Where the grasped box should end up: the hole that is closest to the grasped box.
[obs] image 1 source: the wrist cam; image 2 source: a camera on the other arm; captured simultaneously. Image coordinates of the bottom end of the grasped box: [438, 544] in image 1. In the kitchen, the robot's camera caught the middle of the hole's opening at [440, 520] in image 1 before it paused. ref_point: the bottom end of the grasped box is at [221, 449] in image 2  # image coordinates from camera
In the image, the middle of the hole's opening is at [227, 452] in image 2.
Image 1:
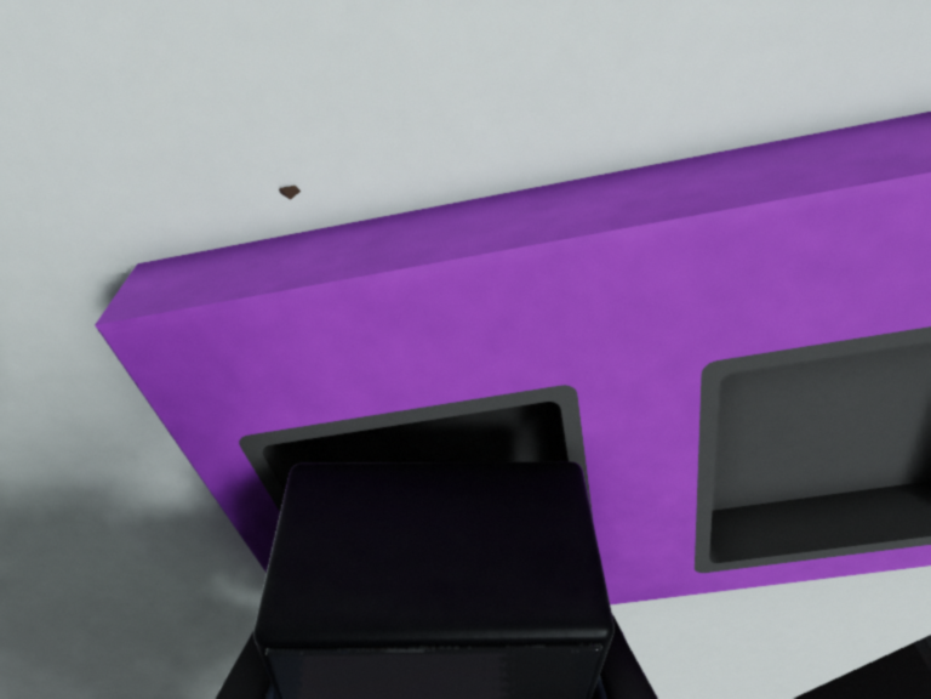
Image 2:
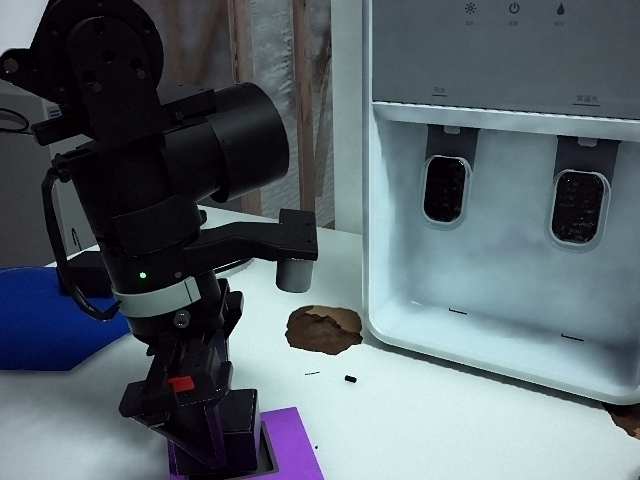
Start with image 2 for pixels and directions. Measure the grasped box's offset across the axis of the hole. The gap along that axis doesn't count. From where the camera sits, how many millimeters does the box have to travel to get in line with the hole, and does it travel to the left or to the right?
4.0 mm, to the right
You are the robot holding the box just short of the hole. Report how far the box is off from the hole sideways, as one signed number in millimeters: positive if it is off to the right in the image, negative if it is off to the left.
-4.0 mm
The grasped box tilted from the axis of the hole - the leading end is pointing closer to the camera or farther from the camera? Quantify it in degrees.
0.0 degrees
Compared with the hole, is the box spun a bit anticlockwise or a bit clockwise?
clockwise
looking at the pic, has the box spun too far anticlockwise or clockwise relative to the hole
clockwise
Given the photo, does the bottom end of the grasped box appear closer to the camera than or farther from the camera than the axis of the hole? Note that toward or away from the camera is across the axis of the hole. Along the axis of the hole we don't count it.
Farther
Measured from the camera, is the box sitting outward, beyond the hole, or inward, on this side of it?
Outward
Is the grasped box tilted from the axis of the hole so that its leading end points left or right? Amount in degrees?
Right, 1.5 degrees
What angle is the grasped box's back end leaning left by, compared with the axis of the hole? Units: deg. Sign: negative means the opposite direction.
1.5
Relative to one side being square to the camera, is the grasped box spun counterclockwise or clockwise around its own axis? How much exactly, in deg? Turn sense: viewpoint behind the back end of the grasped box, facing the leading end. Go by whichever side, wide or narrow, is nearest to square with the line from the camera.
Clockwise, 10.2 degrees
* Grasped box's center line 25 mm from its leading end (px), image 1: [437, 681]
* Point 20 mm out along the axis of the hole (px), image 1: [439, 622]
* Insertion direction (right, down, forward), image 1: [-0.02, -0.63, 0.78]
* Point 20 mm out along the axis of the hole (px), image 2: [225, 427]
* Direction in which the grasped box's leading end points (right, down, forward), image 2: [0.05, 0.93, 0.36]
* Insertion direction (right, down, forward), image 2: [0.02, 0.93, 0.36]
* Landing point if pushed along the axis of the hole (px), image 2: [221, 452]
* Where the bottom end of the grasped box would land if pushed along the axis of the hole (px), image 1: [438, 533]
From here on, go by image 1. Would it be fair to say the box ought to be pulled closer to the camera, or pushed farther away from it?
pulled
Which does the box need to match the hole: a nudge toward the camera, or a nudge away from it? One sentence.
It needs a nudge toward the camera.
